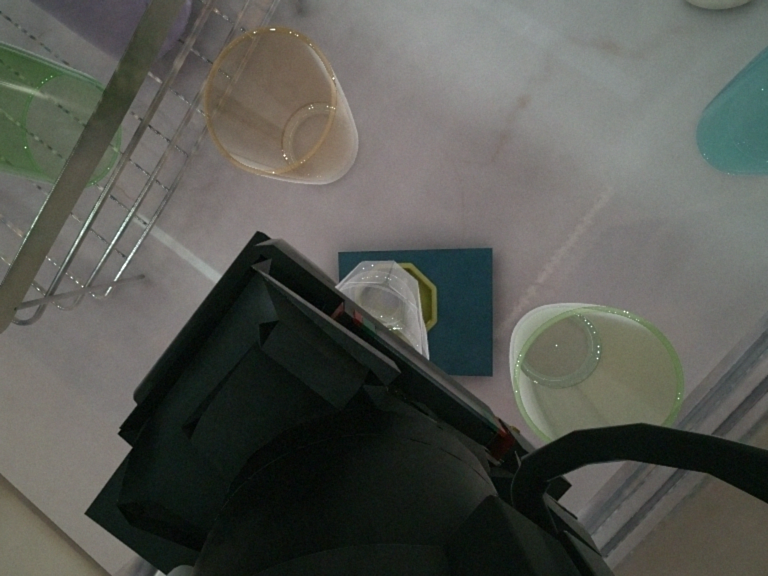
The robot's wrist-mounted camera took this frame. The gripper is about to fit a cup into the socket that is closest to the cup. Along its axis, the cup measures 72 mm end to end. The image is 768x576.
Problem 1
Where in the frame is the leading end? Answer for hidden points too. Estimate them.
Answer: [381, 295]

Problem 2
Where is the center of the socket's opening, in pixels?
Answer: [394, 304]

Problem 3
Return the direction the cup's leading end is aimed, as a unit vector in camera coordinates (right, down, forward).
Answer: [0.15, -0.43, 0.89]

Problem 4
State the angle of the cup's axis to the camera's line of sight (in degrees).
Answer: 29

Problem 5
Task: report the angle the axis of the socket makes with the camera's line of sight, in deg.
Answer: 12

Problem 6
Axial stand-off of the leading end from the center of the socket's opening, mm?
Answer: Can't tell exactly when looking along the axis: probably 17 to 44 mm. A side view would help.

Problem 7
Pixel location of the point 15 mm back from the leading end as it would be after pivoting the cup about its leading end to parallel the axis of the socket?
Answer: [376, 298]

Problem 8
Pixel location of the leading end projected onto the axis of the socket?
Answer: [388, 310]

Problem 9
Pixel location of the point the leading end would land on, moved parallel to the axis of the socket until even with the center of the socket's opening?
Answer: [388, 291]

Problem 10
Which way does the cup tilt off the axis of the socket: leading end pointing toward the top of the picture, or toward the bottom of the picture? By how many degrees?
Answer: 21° up

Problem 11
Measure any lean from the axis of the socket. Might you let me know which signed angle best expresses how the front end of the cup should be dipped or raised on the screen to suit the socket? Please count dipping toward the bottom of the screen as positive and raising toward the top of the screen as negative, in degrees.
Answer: +21°

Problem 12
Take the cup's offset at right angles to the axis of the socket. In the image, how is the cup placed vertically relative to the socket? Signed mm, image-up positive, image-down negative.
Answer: +8.9 mm

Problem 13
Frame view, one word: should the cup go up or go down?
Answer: down

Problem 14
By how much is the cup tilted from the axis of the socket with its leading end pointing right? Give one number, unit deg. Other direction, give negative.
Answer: -1
